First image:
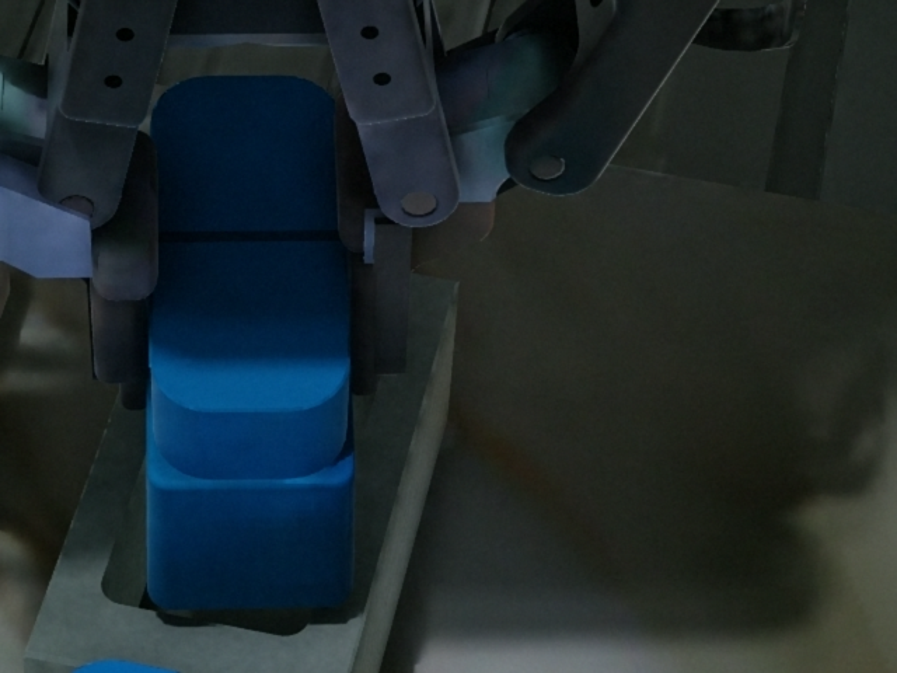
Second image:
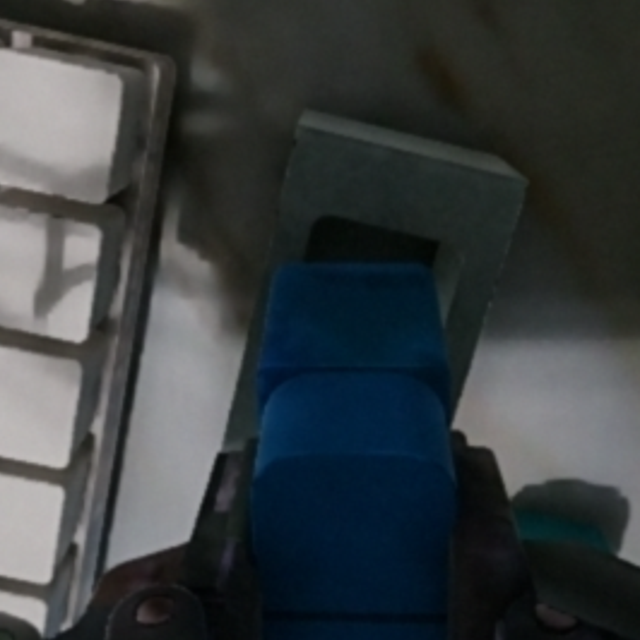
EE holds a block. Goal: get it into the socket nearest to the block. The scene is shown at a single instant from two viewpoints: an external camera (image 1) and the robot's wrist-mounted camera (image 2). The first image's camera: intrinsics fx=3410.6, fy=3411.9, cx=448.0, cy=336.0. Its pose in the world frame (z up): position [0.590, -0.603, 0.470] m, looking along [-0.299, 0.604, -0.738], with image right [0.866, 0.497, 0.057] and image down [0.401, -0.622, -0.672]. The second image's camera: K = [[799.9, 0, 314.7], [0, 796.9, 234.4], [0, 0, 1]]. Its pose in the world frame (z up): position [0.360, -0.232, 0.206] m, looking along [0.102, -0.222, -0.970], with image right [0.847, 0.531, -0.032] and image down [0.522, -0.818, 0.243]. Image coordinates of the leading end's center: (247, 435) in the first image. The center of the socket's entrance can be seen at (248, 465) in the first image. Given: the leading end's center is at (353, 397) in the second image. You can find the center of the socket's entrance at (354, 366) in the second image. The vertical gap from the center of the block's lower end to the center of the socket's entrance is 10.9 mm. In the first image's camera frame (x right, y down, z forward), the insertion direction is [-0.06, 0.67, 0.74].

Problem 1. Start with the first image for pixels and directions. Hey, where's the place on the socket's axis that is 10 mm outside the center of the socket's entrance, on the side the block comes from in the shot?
(249, 426)

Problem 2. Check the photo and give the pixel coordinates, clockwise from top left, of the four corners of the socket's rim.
(197, 305), (390, 341), (303, 640), (95, 599)

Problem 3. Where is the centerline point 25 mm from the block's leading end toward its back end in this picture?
(248, 351)

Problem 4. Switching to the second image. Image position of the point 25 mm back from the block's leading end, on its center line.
(354, 476)

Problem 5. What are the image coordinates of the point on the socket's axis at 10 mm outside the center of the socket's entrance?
(354, 384)

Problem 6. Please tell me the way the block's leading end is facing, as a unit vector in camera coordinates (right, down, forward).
[0.04, -0.39, 0.92]

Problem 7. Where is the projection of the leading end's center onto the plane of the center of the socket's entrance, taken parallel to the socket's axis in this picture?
(353, 376)

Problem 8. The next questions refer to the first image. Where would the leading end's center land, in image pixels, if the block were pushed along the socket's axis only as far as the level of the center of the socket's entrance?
(247, 477)

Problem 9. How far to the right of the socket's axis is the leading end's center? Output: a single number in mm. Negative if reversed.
0

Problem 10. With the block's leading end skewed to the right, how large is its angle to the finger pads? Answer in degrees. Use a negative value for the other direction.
-0.2

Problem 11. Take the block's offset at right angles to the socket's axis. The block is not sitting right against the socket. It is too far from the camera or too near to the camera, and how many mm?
Too near to the camera, by 3 mm.

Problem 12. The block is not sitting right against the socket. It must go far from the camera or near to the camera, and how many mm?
Far from the camera, by 3 mm.

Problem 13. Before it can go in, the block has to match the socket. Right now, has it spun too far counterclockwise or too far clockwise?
counterclockwise

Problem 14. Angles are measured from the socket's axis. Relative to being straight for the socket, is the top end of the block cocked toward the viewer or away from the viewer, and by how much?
Toward the viewer, 9.1°

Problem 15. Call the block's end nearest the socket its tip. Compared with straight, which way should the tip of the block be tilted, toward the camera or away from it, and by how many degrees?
Toward the camera, 9.1°

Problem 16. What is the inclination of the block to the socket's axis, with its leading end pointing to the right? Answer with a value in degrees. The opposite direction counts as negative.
0.5

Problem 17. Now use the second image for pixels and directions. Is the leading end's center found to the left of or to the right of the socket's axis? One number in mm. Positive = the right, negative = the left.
0
